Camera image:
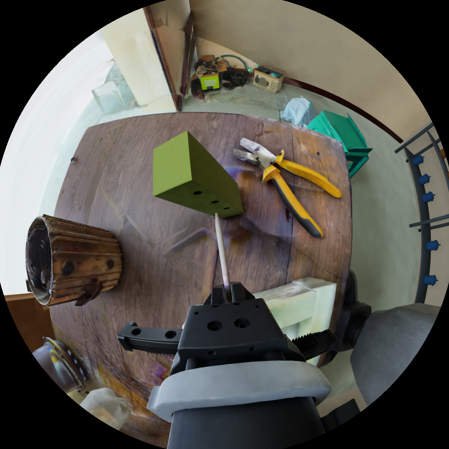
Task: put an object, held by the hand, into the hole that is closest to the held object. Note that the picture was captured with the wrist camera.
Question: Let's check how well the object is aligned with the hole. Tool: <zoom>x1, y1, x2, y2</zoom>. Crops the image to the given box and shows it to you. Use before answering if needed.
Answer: <zoom>170, 170, 270, 270</zoom>
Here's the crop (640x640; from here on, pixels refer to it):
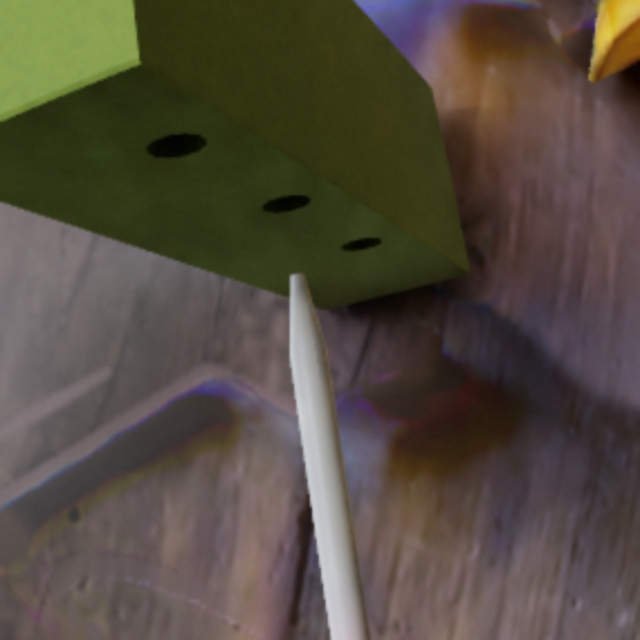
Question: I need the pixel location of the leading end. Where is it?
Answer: [297, 275]
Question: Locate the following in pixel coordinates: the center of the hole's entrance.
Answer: [286, 204]
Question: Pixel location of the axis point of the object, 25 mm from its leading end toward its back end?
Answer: [322, 438]
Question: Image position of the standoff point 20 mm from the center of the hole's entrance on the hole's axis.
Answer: [307, 329]
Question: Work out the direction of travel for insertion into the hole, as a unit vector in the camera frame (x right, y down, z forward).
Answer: [-0.17, -0.97, 0.17]
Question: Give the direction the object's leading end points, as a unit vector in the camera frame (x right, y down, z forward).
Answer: [-0.16, -0.96, 0.24]
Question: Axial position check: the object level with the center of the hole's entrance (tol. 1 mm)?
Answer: no
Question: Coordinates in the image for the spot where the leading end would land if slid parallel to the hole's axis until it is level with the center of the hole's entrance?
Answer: [284, 201]
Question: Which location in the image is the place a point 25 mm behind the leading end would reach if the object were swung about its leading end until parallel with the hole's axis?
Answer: [324, 439]
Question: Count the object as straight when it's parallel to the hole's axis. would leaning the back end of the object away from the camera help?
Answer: yes
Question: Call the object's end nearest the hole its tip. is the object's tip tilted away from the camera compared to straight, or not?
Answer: yes
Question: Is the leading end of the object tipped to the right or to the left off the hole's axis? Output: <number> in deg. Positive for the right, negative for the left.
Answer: +1
